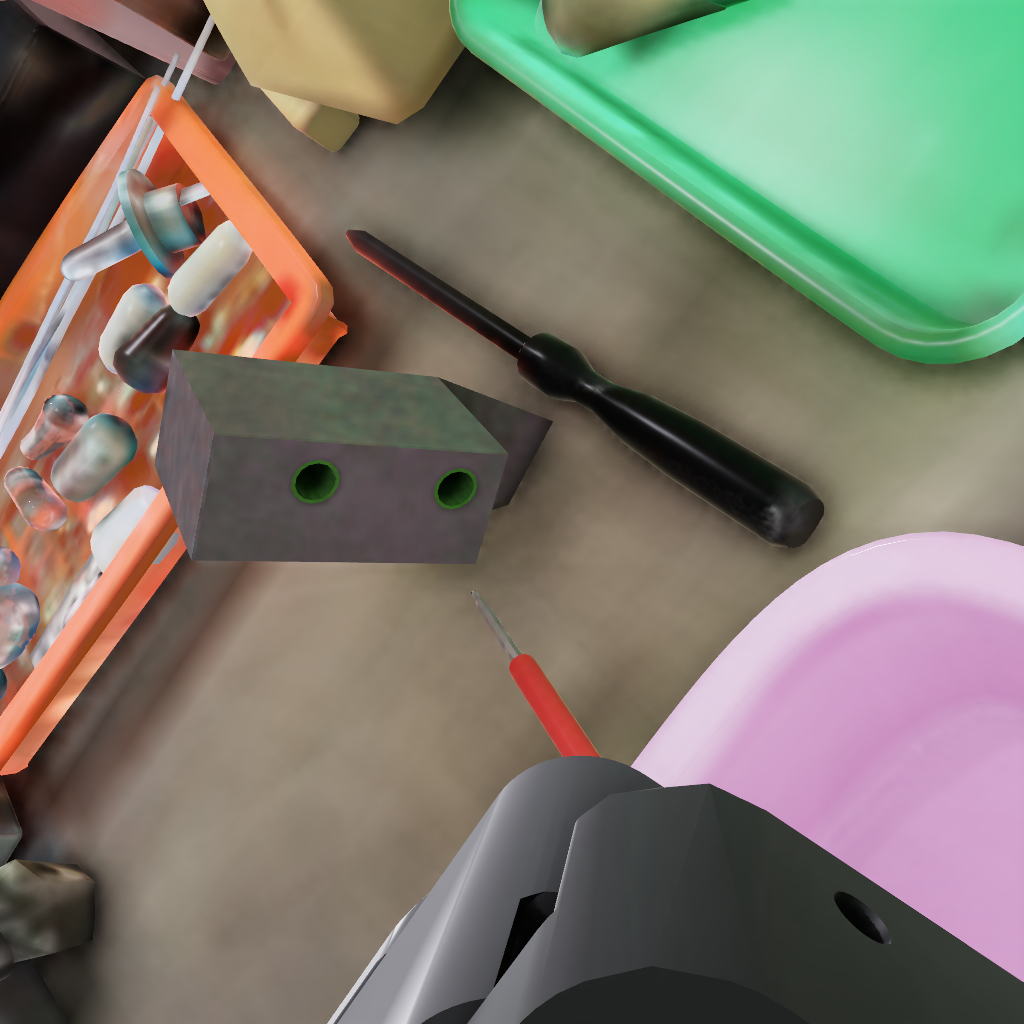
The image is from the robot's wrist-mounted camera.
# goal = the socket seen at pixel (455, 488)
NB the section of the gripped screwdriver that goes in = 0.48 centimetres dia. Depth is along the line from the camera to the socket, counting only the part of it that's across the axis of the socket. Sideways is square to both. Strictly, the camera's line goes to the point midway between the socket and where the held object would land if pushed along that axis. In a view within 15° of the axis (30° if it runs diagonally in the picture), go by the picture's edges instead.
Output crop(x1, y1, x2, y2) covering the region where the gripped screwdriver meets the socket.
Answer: crop(310, 370, 610, 670)
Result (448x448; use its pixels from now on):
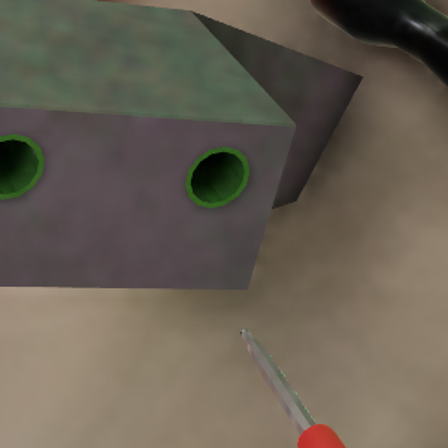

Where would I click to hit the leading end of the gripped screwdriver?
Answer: (244, 332)

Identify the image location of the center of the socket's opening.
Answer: (217, 177)

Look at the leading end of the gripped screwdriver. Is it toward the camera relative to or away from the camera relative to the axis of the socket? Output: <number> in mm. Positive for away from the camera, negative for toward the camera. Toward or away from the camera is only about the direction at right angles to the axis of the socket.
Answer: 8.3

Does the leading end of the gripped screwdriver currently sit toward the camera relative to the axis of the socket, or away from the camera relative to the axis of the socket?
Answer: Away

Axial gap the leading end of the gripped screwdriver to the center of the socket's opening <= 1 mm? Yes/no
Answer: No

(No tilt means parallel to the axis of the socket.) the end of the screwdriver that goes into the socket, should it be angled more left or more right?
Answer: left

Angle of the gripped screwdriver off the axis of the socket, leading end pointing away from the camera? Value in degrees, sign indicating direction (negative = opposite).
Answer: 2

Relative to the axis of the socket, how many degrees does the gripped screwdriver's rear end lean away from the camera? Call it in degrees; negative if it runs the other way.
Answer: -2

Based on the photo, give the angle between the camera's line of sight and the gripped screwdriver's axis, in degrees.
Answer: 40°

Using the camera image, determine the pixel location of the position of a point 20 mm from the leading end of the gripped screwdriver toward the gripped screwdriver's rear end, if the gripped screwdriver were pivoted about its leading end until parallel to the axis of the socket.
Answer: (314, 429)

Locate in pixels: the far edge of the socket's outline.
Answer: (231, 196)

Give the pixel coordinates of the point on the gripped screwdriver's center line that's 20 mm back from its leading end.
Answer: (308, 429)
